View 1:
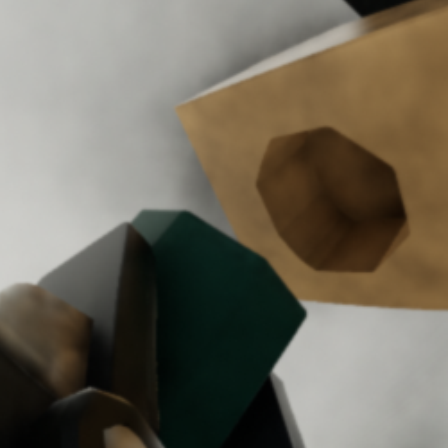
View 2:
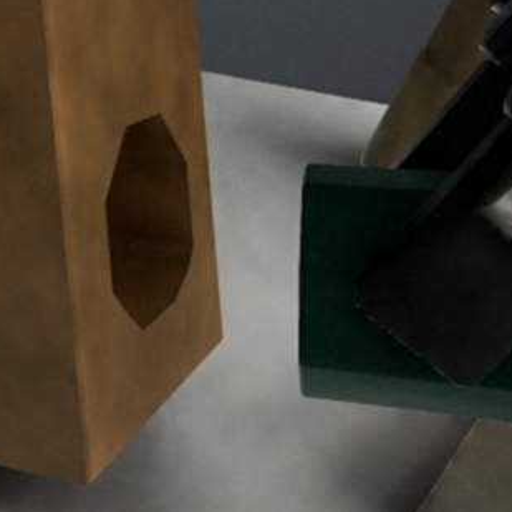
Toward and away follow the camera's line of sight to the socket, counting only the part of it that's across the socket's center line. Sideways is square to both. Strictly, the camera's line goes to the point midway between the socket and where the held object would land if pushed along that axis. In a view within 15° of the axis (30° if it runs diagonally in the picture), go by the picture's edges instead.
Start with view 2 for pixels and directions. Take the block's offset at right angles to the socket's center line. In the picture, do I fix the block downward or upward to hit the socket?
Fix it upward in the picture.

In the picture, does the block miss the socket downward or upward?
It misses downward in the picture.

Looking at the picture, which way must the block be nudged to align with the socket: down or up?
Up

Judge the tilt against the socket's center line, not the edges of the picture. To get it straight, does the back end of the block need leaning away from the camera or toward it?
Toward the camera

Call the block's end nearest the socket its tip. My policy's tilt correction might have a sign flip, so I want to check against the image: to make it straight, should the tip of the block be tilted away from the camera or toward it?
The tip should be tilted away from the camera.

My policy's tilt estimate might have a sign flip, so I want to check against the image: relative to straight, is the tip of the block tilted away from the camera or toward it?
The tip is tilted toward the camera.
